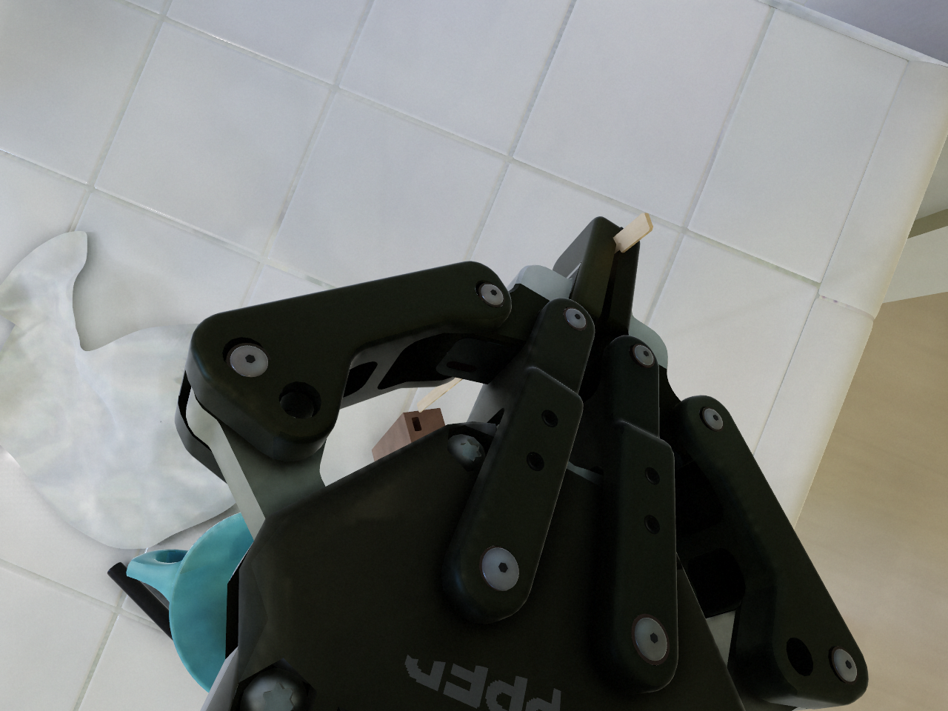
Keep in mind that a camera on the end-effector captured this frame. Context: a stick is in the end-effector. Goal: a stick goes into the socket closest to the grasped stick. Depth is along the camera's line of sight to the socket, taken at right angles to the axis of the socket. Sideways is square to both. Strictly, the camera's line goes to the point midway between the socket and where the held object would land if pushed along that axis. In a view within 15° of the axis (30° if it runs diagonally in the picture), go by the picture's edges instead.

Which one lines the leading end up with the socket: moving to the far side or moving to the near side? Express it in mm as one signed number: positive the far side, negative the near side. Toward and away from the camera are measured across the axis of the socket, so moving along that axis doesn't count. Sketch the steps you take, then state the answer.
Leading end at (418, 407), socket at (416, 424)
Gap along the axis ≈ 12.2 mm
Pushed straight in, it lands at (410, 417)
Its miss has a component of 0.6 px to the far side
Scale that way ≈ 1.77 px/mm
Offset = 0.6 / 1.77 = 0.3 mm
=> -0.3
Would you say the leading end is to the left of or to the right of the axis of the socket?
left
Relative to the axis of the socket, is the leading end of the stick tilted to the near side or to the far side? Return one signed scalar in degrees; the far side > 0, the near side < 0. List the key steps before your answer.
Leading end at (418, 407)
50 mm back along its center line: (454, 378)
If it were straight, that would be at (460, 360)
The difference has a component of 16.7 px to the near side
At about 1.96 px/mm, that's 16.7 / 1.96 = 8.5 mm
Its back end leans asin(8.5 / 50) = 10° that way, so its leading end points to the far side
=> 10
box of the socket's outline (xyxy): [411, 416, 422, 431]
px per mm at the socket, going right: 2.0
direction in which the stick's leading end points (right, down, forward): [-0.37, 0.31, 0.88]
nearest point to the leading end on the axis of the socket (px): (425, 414)
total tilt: 11°
